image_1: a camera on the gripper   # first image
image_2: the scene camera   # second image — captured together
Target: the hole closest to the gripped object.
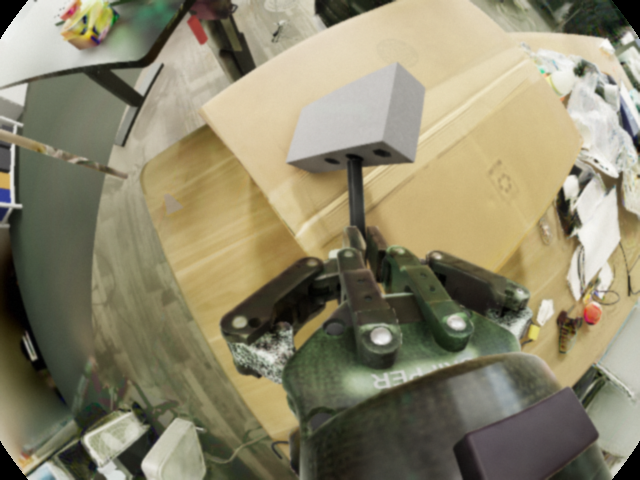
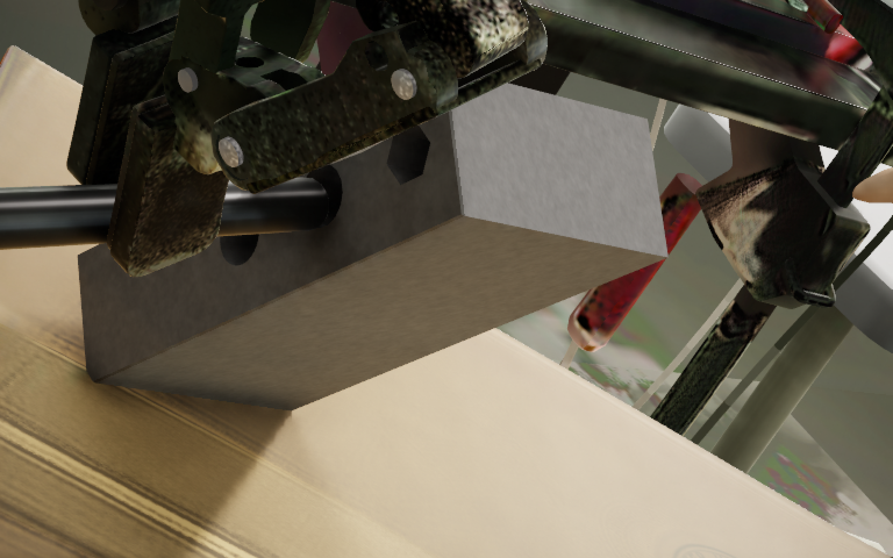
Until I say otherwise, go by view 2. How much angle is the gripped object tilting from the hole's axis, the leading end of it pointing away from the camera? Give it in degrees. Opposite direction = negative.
15

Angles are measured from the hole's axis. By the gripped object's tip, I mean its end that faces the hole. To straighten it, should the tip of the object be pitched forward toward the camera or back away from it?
The tip should be pitched forward toward the camera.

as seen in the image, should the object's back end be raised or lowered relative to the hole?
it should be raised.

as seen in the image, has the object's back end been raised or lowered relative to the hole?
it's been lowered.

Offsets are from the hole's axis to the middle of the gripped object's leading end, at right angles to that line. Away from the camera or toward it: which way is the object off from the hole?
away

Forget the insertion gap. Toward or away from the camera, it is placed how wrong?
Too far away from the camera

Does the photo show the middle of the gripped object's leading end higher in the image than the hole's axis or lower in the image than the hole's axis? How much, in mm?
2 mm lower

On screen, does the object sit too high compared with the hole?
No
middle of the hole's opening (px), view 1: (354, 157)
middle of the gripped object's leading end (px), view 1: (353, 160)
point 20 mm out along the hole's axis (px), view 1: (347, 184)
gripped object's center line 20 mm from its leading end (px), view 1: (355, 188)
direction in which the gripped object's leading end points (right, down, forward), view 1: [-0.04, -1.00, 0.00]
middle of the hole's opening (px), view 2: (321, 195)
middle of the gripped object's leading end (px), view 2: (312, 203)
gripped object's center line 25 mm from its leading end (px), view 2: (235, 207)
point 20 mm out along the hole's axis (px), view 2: (244, 180)
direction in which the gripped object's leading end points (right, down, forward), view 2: [0.55, -0.05, 0.83]
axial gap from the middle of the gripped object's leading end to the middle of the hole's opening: 1 mm
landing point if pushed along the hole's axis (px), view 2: (316, 204)
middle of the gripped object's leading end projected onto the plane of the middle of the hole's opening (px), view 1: (354, 158)
